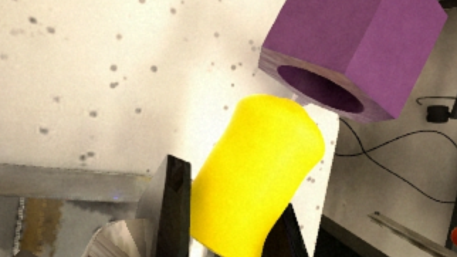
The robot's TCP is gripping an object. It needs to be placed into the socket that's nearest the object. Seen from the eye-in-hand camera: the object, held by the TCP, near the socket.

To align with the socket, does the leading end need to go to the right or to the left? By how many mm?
right, 5 mm
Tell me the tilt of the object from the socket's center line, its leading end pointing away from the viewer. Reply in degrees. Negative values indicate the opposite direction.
7.3
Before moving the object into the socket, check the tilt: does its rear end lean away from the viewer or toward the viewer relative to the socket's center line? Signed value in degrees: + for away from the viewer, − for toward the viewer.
-7.3
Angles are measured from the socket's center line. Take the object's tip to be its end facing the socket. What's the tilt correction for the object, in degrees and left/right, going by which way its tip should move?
4.7° left
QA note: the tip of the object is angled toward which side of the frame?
Right
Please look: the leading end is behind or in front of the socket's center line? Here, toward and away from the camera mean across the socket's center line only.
in front
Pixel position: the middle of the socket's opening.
(319, 90)
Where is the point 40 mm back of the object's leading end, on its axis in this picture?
(228, 210)
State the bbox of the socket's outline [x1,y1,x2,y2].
[277, 65, 364, 113]
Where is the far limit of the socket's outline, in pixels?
(313, 99)
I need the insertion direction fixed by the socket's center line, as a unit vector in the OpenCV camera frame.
[0.46, -0.88, 0.07]
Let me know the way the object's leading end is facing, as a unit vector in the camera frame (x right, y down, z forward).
[0.53, -0.82, 0.19]
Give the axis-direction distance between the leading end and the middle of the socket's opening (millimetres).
11 mm
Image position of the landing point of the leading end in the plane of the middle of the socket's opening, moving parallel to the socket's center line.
(310, 76)
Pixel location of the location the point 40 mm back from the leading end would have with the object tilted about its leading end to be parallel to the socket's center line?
(239, 213)
